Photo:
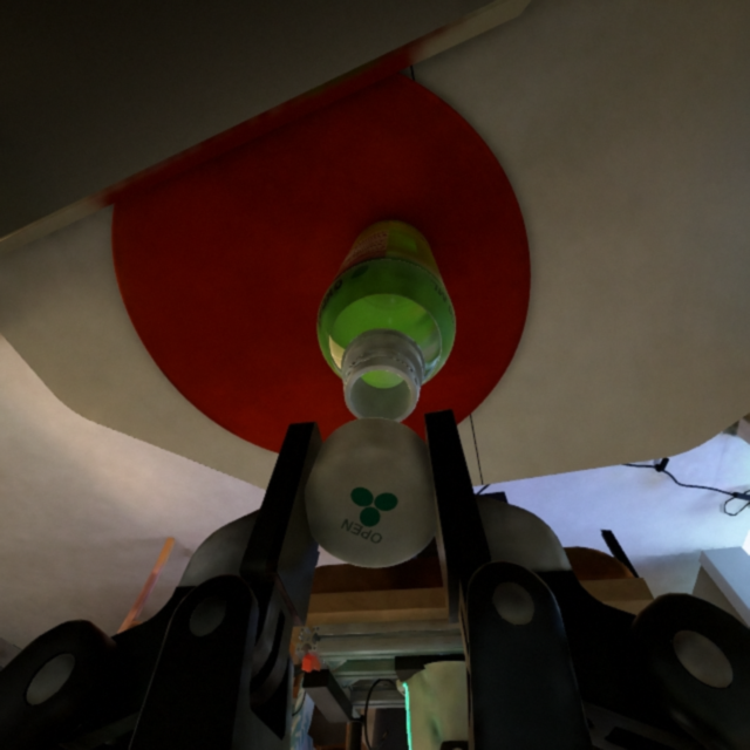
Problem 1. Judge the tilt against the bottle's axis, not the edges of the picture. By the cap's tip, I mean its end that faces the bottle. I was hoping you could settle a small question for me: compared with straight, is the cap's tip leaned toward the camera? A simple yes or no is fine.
No
